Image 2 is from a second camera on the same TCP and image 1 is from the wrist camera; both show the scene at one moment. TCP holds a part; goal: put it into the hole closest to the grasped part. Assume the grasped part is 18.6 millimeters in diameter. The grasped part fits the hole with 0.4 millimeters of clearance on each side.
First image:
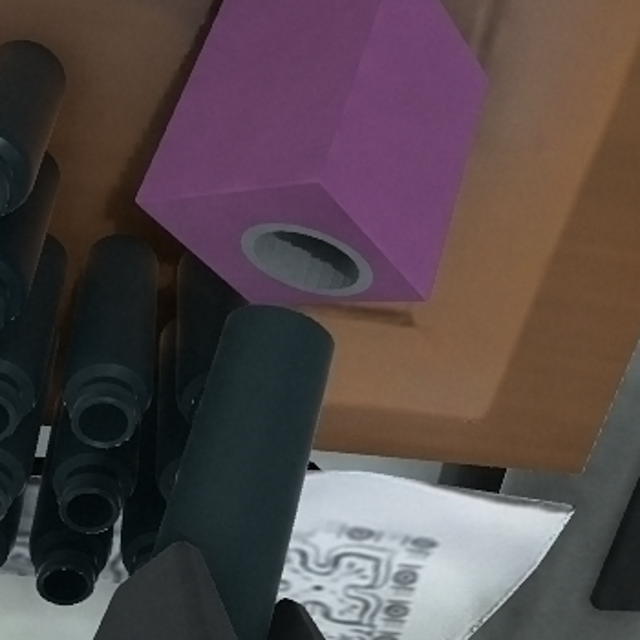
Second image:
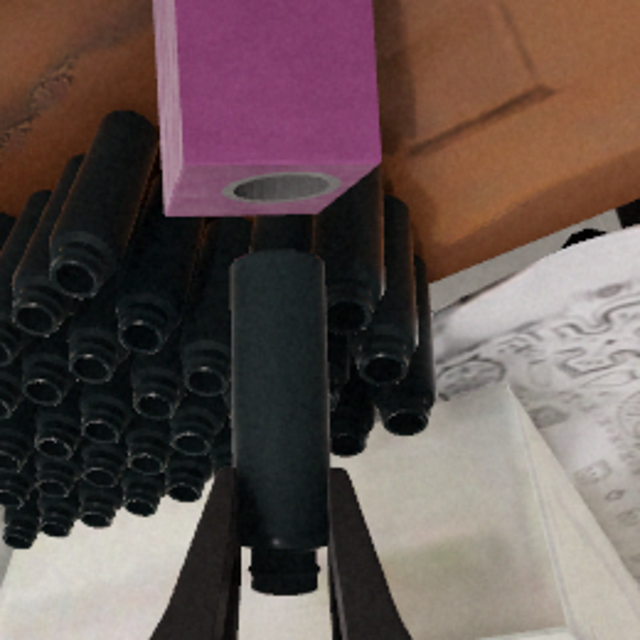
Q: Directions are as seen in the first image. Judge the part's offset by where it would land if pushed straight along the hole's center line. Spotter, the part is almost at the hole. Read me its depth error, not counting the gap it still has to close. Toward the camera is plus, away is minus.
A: +2.7 mm
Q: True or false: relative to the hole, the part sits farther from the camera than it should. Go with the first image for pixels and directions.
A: False
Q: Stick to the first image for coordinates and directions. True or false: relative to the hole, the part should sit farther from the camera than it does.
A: True
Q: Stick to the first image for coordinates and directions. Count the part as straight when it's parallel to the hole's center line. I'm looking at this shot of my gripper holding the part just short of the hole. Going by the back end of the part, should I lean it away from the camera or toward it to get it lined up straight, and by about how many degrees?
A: Away from the camera, 8°
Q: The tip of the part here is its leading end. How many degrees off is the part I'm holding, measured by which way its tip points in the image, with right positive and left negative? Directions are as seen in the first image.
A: -3°
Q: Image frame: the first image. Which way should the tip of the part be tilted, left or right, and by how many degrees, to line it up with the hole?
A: Right, 3 degrees
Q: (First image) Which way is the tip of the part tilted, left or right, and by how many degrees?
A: Left, 3 degrees
